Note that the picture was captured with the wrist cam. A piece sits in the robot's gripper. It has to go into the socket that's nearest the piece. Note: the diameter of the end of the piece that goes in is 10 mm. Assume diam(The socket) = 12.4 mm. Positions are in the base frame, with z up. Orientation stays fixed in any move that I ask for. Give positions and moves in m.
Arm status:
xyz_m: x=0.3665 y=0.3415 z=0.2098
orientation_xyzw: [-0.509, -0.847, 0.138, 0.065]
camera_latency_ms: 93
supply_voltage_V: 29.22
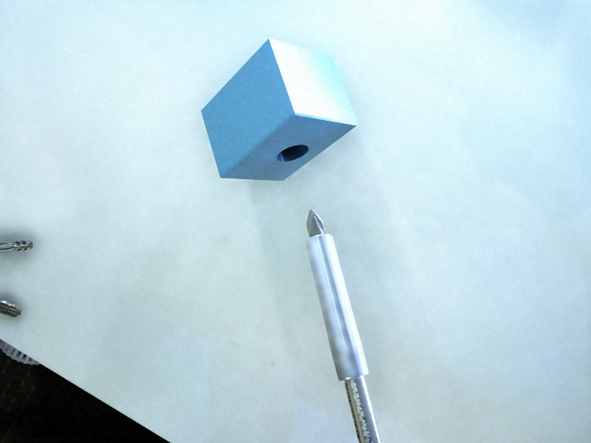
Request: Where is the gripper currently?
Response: x=0.3665 y=0.3415 z=0.2098
